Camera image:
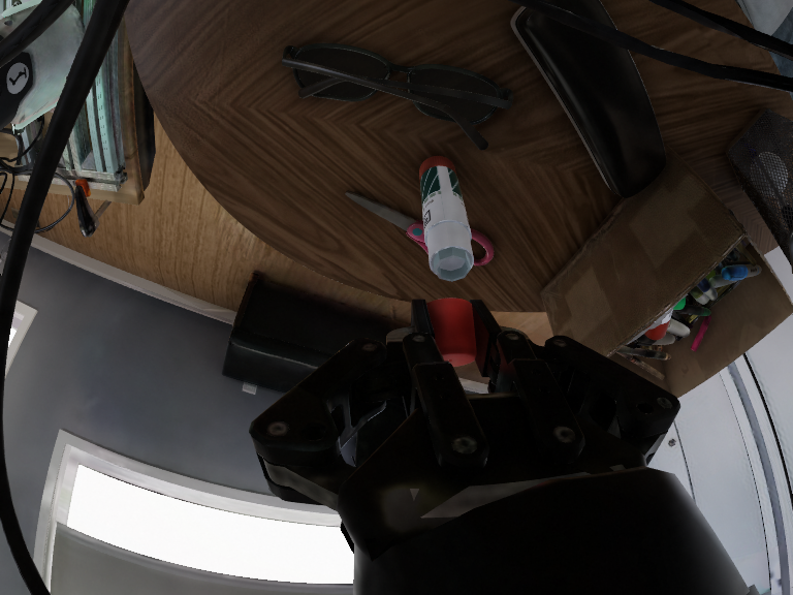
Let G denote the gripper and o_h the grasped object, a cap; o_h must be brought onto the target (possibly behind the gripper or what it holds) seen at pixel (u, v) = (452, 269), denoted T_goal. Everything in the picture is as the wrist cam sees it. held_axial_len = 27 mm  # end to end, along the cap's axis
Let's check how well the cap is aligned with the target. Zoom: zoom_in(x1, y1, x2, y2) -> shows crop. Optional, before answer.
zoom_in(380, 220, 540, 380)
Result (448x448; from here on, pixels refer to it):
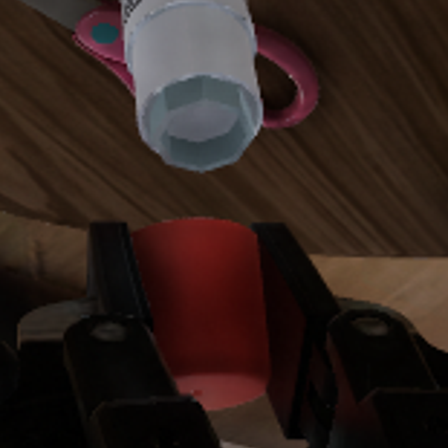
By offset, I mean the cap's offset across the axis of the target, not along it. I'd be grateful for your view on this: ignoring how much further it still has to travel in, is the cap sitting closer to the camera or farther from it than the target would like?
farther
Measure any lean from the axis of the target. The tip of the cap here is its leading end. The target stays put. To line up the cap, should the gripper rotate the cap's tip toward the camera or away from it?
Rotate the tip 13° away from the camera.
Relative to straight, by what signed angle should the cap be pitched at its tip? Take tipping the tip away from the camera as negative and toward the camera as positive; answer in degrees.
-13°
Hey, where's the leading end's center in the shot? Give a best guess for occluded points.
[186, 250]
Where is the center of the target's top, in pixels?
[203, 137]
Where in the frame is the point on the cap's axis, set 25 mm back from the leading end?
[197, 385]
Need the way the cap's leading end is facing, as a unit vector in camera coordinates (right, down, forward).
[-0.02, -0.89, 0.45]
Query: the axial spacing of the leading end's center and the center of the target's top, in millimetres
17.7 mm
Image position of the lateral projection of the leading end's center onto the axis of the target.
[213, 211]
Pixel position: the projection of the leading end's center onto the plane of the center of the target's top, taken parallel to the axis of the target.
[179, 176]
